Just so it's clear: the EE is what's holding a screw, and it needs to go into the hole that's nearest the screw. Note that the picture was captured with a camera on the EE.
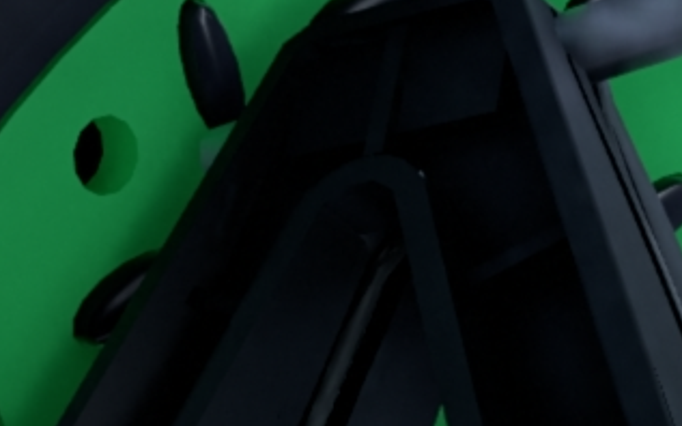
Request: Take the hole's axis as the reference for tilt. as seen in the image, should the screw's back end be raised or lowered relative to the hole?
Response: it should be lowered.
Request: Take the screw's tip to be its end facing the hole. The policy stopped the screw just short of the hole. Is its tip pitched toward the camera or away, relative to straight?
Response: Its tip is pitched toward the camera.
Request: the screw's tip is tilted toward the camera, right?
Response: yes
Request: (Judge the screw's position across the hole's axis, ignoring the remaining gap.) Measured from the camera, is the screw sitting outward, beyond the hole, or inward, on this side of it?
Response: Outward
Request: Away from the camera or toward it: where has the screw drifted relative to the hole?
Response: Away from it
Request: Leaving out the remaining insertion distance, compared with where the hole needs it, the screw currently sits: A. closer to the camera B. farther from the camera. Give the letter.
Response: B
